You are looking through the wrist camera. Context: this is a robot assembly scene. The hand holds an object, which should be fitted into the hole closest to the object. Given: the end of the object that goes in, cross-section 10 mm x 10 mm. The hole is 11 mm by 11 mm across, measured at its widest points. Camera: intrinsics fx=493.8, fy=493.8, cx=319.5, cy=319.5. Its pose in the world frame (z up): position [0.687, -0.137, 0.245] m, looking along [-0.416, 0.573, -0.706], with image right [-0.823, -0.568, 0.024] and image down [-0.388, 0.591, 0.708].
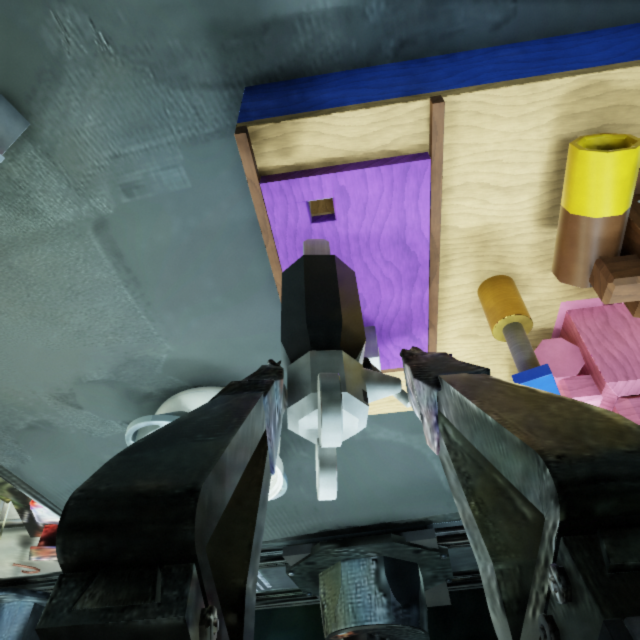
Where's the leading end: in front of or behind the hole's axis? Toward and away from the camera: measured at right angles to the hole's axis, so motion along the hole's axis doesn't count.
in front

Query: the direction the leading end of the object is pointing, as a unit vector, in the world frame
[-0.01, 0.05, -1.00]

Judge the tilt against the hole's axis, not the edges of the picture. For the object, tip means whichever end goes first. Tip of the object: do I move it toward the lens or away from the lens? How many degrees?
Toward the lens, 2°

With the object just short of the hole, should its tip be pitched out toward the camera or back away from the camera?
Out toward the camera

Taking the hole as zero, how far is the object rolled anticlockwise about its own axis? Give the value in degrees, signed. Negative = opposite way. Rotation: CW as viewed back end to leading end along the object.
-10

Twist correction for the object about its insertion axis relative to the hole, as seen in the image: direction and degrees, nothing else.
counterclockwise 10°

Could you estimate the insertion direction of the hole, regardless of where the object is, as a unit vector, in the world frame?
[0.00, 0.00, -1.00]

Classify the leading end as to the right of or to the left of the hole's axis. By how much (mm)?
3.2 mm left

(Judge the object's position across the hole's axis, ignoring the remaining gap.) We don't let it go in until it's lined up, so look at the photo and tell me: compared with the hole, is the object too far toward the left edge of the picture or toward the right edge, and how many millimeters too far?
Toward the left edge, 3.2 mm

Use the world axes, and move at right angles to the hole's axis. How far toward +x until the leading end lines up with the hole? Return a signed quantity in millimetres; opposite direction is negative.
-5.5

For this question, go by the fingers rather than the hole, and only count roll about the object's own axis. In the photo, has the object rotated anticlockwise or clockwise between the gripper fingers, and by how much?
It has rotated 5° clockwise between the fingers.

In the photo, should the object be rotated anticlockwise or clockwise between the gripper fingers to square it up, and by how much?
It should be rotated 5° anticlockwise between the fingers.
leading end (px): [315, 246]
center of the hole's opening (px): [321, 211]
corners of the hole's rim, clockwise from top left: [306, 201], [333, 198], [336, 220], [311, 223]
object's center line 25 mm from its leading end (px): [318, 285]
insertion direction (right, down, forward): [-0.02, -0.71, 0.71]
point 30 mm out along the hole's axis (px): [323, 252]
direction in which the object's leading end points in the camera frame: [-0.05, -0.68, 0.74]
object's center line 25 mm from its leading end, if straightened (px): [316, 287]
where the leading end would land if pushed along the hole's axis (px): [314, 202]
